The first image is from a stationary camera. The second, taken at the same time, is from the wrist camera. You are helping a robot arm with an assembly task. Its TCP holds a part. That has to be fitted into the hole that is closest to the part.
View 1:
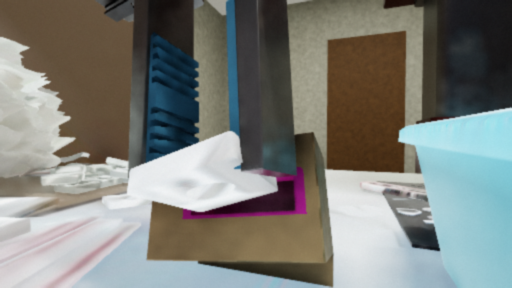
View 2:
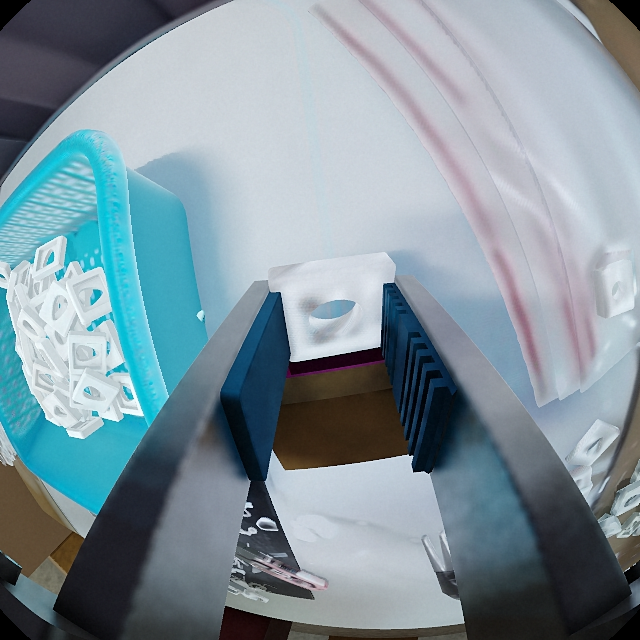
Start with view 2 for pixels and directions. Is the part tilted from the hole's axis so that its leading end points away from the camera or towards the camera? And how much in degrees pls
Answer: away, 8°
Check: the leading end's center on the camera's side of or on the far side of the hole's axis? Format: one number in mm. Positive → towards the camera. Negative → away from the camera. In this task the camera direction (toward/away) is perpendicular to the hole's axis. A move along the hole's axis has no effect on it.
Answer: +0.4
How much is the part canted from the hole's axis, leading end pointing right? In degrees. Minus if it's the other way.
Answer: -7
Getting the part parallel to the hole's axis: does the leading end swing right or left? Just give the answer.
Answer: right
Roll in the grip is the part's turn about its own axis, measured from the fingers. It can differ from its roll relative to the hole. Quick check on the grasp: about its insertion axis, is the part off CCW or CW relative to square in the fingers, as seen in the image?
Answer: CCW
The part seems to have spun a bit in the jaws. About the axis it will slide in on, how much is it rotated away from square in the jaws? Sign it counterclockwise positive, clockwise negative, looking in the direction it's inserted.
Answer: 11°
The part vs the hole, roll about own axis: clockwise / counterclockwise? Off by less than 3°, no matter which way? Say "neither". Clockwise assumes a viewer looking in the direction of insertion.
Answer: counterclockwise
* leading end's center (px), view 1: [236, 191]
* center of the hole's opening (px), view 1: [239, 194]
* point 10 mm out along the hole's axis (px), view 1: [227, 190]
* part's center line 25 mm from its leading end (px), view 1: [186, 168]
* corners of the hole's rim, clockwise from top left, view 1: [192, 179], [292, 170], [295, 210], [190, 215]
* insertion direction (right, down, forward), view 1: [0.33, 0.29, 0.90]
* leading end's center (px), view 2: [335, 348]
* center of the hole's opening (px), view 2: [337, 354]
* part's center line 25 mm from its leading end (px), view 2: [332, 279]
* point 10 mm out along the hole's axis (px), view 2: [331, 329]
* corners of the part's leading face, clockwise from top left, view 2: [287, 348], [377, 333], [384, 347], [289, 364]
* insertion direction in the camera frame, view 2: [0.20, 0.83, 0.51]
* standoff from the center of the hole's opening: 3.0 mm
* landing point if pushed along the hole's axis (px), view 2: [337, 355]
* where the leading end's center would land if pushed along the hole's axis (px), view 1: [240, 192]
